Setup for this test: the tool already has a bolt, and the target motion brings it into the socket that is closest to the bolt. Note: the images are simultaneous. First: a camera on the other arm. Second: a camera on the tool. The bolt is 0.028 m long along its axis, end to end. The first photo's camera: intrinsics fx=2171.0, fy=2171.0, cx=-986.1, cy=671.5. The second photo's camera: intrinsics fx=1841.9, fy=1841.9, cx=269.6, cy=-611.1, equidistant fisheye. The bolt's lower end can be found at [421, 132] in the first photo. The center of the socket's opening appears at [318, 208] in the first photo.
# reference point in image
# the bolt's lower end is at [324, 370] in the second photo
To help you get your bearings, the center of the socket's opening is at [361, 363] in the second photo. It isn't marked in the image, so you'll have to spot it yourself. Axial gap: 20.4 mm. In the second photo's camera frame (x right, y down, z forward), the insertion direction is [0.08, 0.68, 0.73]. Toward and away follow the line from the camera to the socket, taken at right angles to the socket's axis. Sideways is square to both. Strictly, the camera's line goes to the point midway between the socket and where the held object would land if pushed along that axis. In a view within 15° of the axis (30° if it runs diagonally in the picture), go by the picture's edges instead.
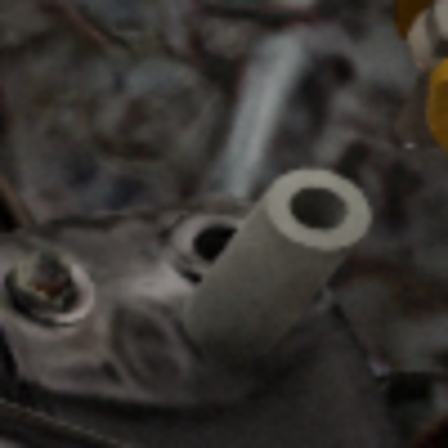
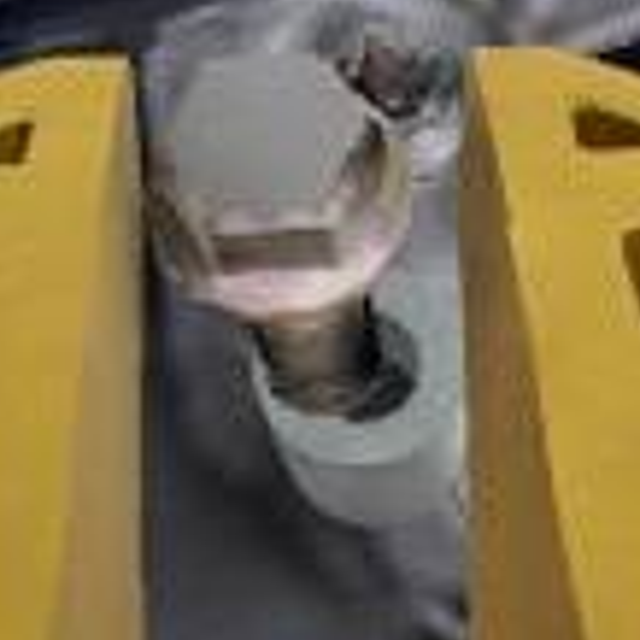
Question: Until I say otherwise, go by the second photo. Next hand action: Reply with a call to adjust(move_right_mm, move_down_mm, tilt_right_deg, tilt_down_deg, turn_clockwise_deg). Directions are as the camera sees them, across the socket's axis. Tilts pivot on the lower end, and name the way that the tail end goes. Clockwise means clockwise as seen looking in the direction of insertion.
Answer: adjust(1.4, -4.9, 2, 12, 0)
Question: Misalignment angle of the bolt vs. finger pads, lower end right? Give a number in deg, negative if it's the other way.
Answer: 6
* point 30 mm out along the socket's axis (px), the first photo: [417, 80]
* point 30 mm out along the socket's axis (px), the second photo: [340, 249]
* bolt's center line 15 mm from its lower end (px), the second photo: [297, 258]
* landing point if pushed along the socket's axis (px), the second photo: [341, 430]
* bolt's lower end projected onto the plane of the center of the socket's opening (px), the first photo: [353, 217]
